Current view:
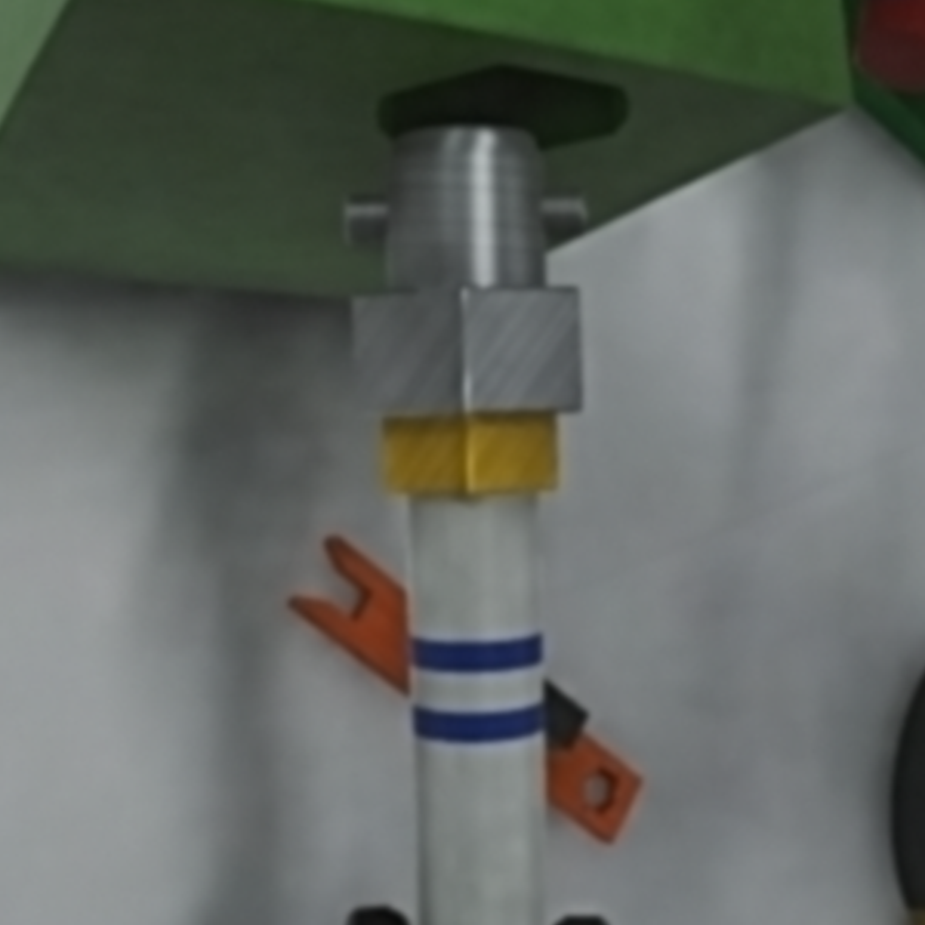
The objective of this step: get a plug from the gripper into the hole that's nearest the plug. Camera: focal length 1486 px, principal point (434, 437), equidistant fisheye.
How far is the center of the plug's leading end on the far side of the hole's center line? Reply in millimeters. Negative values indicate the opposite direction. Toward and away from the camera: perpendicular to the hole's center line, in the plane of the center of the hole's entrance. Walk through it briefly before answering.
Leading end at (463, 137), hole at (502, 115)
Gap along the axis ≈ 3.0 mm
Pushed straight in, it lands at (462, 110)
Its miss has a component of 6.3 px nearer to the camera
Scale that way ≈ 3.49 px/mm
Offset = 6.3 / 3.49 = 1.8 mm
Answer: -1.8
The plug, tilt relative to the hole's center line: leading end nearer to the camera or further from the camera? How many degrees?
10° nearer
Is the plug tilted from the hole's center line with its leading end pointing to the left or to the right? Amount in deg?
0°
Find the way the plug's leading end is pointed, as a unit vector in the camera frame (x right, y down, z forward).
[-0.03, -1.00, -0.02]
